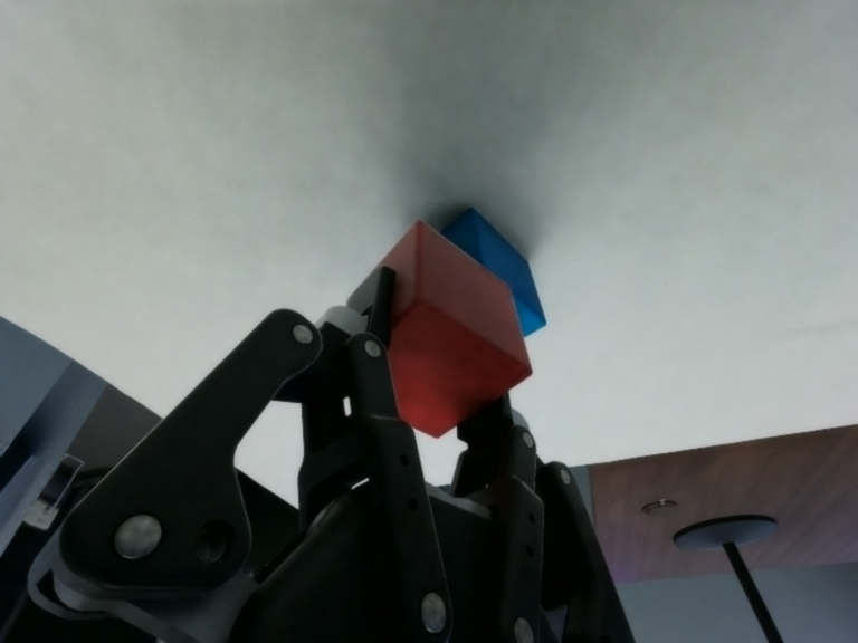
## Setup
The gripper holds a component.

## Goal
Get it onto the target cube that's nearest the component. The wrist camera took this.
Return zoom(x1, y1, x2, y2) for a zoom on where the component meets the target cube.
zoom(210, 10, 680, 480)
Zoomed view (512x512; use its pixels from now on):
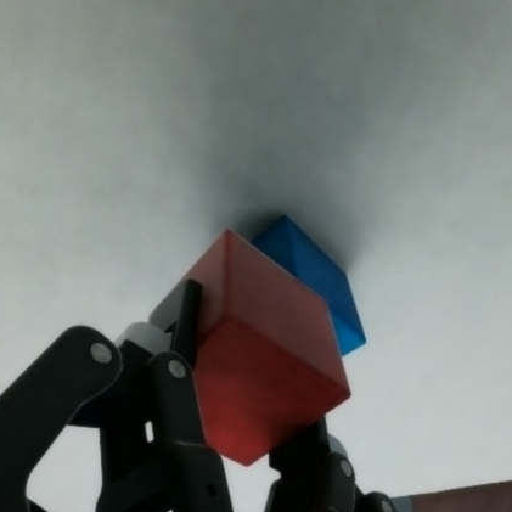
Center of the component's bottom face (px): [237, 307]
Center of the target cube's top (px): [288, 344]
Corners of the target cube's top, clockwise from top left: [206, 344], [296, 279], [369, 343], [281, 394]
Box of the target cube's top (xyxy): [206, 279, 369, 394]
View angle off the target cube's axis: 47°
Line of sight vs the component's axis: 37°
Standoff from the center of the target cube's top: 0.4 cm
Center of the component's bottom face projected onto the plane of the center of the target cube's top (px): [236, 301]
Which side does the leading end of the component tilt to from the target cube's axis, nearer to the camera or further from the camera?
Further
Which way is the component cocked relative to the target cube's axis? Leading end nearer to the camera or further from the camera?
Further
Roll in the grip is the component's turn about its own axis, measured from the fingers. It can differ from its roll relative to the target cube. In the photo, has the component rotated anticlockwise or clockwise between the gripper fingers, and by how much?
It has rotated 2° anticlockwise between the fingers.
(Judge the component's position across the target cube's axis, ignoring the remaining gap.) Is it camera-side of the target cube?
Yes.
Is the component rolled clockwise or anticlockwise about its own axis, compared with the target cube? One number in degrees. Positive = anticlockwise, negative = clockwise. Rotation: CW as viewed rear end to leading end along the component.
6
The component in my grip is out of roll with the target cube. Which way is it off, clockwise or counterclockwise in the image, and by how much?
Counterclockwise, by 6°.
